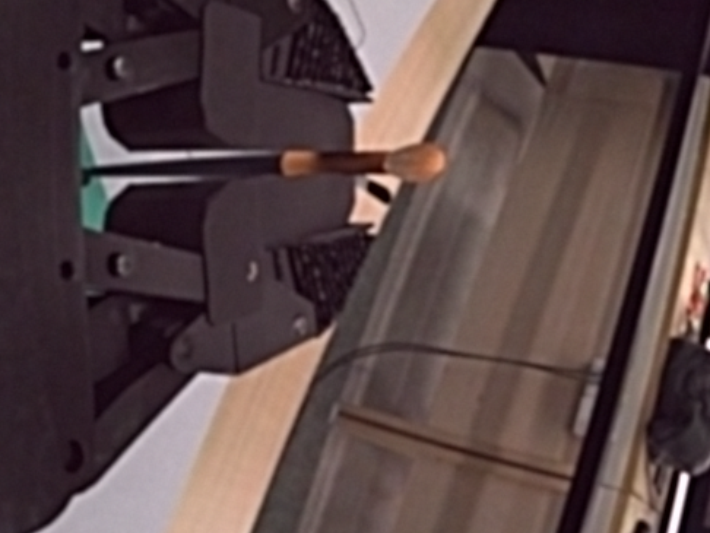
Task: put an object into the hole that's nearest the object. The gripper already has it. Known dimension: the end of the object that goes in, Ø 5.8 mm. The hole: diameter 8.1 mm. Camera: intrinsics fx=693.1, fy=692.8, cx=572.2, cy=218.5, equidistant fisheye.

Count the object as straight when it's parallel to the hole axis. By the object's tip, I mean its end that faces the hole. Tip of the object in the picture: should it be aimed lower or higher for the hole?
higher
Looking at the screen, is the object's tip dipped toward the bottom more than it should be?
Yes
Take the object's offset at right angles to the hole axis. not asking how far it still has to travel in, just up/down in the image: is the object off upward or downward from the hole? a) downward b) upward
b
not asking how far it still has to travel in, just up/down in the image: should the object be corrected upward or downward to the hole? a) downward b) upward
a
